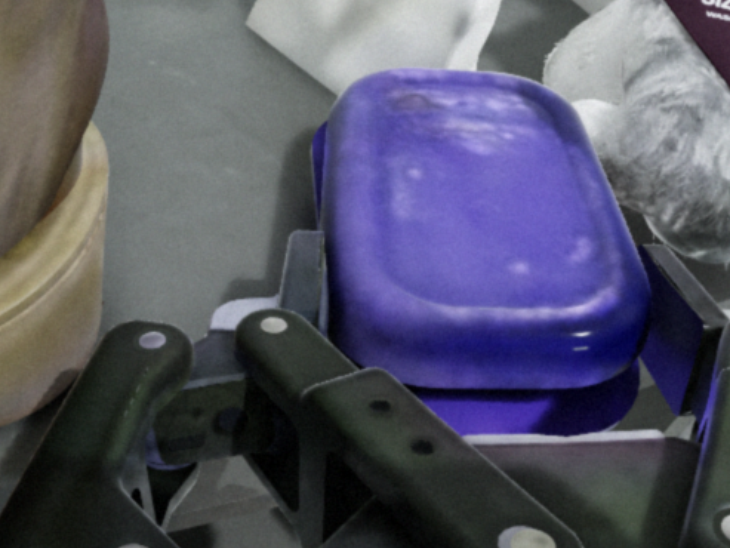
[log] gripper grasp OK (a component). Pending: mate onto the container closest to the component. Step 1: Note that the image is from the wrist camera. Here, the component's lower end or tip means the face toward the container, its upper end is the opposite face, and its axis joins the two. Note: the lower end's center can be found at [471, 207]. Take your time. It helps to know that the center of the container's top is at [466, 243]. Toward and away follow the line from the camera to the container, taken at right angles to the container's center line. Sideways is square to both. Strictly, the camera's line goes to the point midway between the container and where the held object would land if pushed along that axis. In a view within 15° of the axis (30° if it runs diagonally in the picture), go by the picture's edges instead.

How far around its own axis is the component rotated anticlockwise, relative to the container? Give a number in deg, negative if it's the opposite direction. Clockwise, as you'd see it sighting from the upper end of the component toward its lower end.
-6
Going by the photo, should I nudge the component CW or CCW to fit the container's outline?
Nudge it 6° CCW.
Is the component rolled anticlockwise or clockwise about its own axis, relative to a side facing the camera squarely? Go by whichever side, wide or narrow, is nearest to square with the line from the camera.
Anticlockwise
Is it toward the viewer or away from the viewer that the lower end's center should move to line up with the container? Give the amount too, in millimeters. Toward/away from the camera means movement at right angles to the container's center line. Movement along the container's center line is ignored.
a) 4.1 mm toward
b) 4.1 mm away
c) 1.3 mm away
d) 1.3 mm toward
a
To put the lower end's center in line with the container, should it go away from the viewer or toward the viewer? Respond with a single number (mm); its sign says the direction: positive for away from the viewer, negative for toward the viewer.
-4.1
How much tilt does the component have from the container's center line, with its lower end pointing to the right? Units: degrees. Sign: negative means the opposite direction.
9
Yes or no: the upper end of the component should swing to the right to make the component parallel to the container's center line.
Yes
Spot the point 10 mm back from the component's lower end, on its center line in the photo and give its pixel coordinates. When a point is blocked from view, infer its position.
[477, 173]
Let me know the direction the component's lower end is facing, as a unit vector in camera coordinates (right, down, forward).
[-0.06, 0.78, 0.62]
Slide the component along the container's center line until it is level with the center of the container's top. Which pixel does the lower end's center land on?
[462, 230]
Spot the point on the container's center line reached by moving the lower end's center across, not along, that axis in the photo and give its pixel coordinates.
[476, 220]
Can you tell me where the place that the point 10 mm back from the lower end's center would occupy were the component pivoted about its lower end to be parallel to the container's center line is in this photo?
[484, 175]
